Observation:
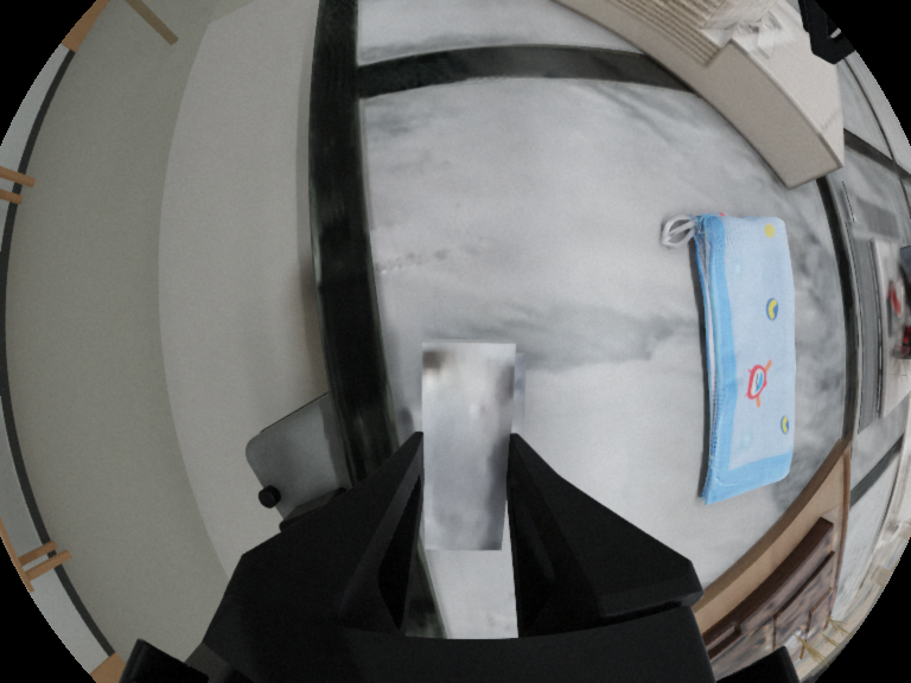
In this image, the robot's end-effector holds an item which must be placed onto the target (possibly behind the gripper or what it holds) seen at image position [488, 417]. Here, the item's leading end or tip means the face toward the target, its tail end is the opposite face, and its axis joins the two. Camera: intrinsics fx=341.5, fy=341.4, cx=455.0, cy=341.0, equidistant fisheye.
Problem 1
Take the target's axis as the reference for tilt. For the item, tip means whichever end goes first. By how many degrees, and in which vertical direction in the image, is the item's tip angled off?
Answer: 5.0° up
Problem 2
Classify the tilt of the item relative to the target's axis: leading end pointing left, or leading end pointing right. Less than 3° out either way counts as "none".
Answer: none
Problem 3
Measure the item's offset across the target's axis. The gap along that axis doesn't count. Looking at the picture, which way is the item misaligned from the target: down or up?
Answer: Up
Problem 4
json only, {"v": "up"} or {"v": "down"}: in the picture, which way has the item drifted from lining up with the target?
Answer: {"v": "up"}
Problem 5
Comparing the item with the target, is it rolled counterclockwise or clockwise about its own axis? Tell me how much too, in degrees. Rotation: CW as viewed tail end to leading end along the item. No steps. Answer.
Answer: Clockwise, 1.2°
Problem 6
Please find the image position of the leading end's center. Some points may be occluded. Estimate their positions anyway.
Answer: (466, 447)
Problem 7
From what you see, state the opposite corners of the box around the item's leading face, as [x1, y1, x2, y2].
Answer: [426, 338, 510, 532]
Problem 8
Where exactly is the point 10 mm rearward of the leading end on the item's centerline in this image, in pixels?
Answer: (466, 459)
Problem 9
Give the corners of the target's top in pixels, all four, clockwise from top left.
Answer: (450, 354), (526, 353), (523, 474), (451, 475)
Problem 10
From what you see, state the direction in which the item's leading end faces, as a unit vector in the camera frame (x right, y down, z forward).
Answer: [0.02, -0.10, 0.99]
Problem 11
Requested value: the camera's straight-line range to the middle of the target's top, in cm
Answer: 21.1 cm
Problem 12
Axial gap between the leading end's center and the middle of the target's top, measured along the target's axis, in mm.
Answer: Hard to tell from nearly end-on: roughly 72 to 94 mm. A side view would settle it.
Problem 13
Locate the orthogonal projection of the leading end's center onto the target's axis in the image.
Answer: (505, 469)
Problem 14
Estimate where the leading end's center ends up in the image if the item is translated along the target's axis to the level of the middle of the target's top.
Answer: (464, 403)
